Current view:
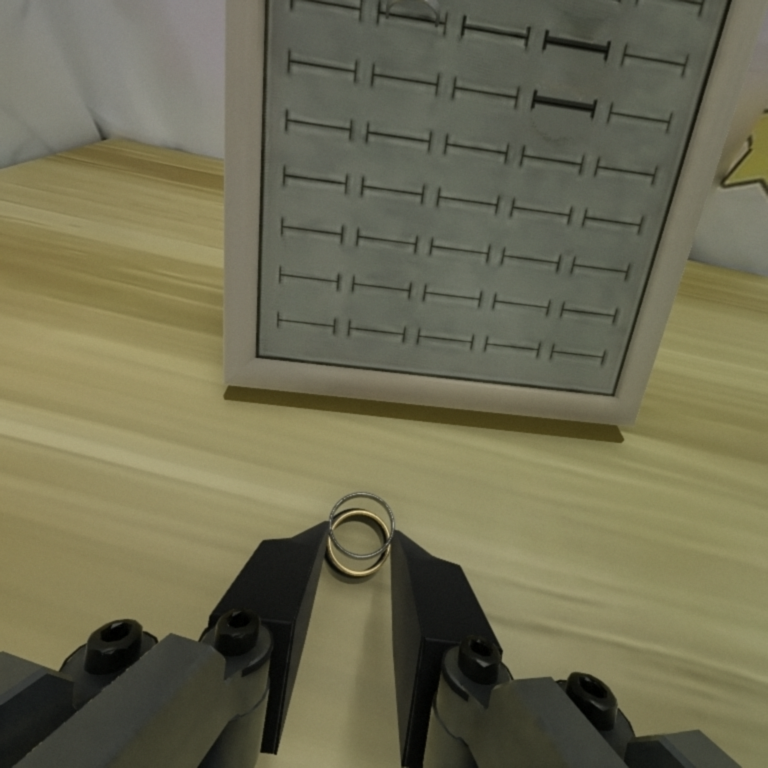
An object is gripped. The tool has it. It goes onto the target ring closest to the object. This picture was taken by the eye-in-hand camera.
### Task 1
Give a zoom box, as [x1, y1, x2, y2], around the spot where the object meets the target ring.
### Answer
[270, 450, 420, 600]
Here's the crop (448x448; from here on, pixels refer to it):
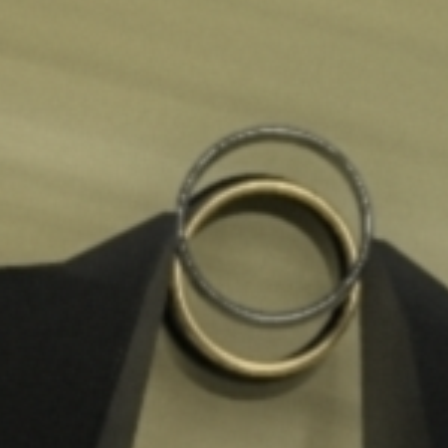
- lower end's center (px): [273, 226]
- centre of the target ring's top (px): [268, 268]
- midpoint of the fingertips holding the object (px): [271, 236]
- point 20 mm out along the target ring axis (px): [285, 190]
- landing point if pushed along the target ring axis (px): [266, 258]

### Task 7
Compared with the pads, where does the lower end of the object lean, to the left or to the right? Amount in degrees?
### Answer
Hard to tell from this view: probably between 16.0 degrees left and 15.0 degrees right. I'd look again from closer, or from another side.

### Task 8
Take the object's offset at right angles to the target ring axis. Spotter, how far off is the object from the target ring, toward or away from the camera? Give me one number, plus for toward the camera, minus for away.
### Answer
-1.0 mm

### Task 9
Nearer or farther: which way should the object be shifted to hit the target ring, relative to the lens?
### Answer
Nearer

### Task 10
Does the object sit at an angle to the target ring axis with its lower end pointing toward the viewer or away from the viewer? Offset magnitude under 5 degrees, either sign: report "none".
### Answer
none
